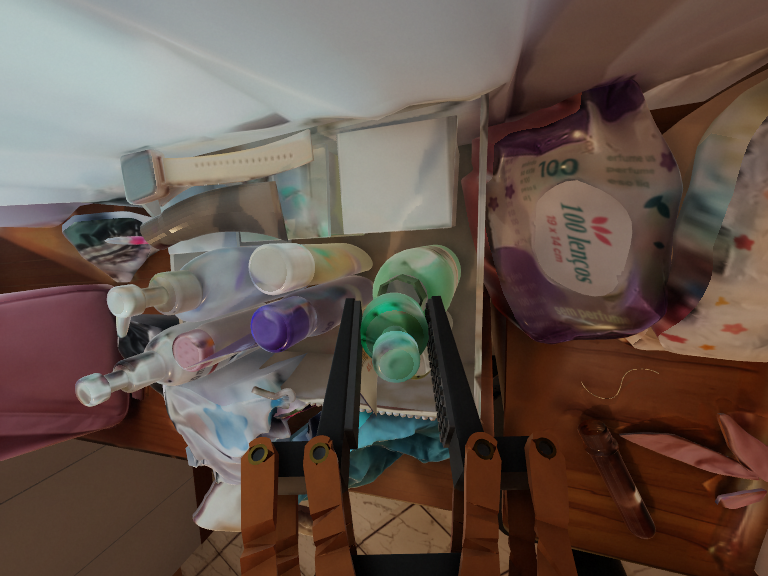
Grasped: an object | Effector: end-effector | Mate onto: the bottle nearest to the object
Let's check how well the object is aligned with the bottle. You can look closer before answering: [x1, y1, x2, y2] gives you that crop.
[290, 220, 460, 390]
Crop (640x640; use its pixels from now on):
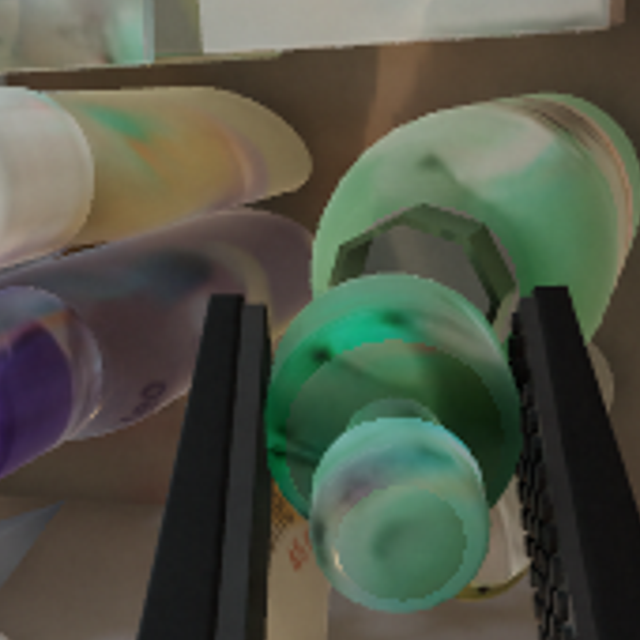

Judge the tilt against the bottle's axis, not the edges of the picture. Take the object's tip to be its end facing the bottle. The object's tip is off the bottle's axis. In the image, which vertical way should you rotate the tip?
Down

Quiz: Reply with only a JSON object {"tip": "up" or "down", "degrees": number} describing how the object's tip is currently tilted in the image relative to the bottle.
{"tip": "up", "degrees": 7}

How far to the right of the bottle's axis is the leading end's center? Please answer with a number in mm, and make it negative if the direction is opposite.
0.7

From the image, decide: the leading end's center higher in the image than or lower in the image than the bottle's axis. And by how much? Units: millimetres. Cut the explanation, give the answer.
8.6 mm lower

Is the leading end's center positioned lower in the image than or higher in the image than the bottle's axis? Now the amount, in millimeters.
8.6 mm lower

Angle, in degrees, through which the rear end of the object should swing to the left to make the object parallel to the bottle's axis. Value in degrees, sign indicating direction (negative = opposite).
17

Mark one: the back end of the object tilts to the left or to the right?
right
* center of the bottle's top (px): (409, 306)
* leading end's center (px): (389, 385)
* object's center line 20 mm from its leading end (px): (394, 449)
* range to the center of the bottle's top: 17.0 cm
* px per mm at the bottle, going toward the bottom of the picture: 6.4
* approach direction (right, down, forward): [0.30, -0.16, 0.94]
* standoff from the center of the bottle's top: 13.7 mm
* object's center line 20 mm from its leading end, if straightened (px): (346, 428)
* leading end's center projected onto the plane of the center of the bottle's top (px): (413, 361)
